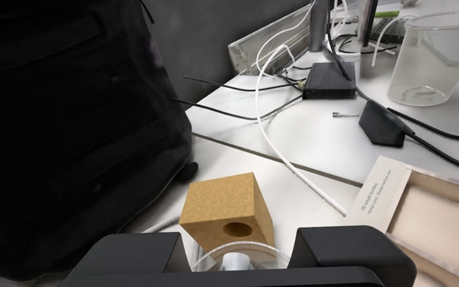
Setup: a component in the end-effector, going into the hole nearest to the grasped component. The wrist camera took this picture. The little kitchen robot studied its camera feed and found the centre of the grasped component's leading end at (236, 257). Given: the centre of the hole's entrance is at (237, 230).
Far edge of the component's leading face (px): (236, 262)
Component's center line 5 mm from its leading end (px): (236, 264)
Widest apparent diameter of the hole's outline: 30 px
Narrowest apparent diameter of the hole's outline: 15 px
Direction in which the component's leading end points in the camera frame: [0.07, -0.63, 0.77]
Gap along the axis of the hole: 20.9 mm
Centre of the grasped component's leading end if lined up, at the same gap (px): (236, 256)

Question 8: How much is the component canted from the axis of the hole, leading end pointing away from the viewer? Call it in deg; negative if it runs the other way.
0

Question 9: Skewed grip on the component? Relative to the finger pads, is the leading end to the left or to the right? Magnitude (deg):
Can't tell exactly from this view: probably between 2° left and 27° right. I'd look again from closer, or from another side.
